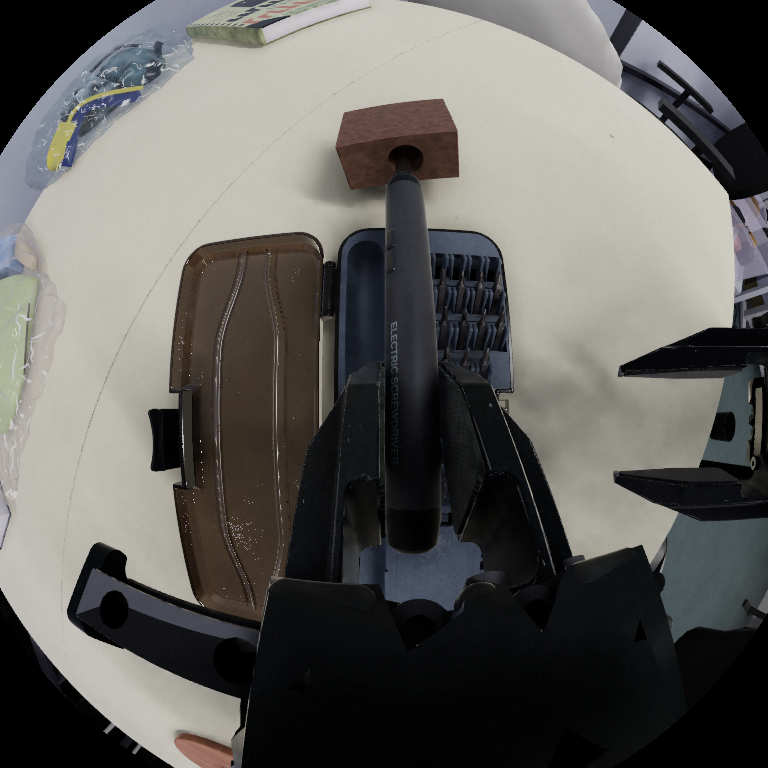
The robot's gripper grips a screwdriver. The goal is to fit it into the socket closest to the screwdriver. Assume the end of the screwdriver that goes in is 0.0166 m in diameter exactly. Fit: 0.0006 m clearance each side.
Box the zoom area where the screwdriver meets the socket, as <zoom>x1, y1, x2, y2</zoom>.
<zoom>330, 130, 480, 280</zoom>
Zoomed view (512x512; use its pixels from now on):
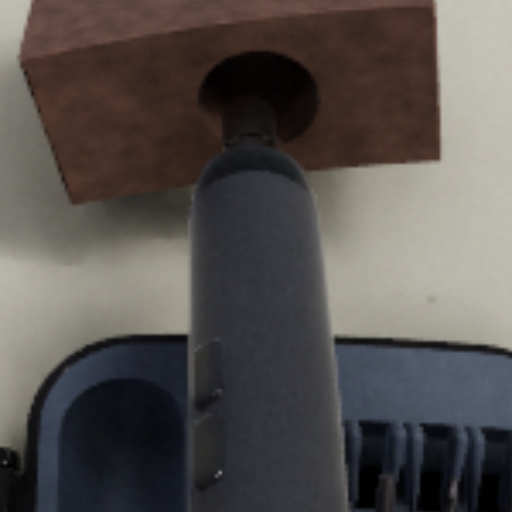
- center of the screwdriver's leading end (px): (247, 114)
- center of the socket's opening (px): (258, 101)
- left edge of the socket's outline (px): (197, 106)
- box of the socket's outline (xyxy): [198, 50, 319, 148]
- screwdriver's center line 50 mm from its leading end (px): (261, 361)
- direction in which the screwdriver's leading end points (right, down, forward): [0.00, -0.97, 0.25]
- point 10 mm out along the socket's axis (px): (262, 135)
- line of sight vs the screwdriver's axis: 34°
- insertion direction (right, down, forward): [-0.01, -0.95, 0.30]
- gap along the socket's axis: 4.8 mm
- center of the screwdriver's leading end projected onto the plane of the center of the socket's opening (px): (246, 98)
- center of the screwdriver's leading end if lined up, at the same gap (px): (260, 117)
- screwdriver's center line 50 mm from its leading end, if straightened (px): (267, 345)
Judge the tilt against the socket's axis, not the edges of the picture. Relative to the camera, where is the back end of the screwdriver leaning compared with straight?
Away from the camera
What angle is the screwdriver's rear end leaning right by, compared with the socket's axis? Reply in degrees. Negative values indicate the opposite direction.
-1
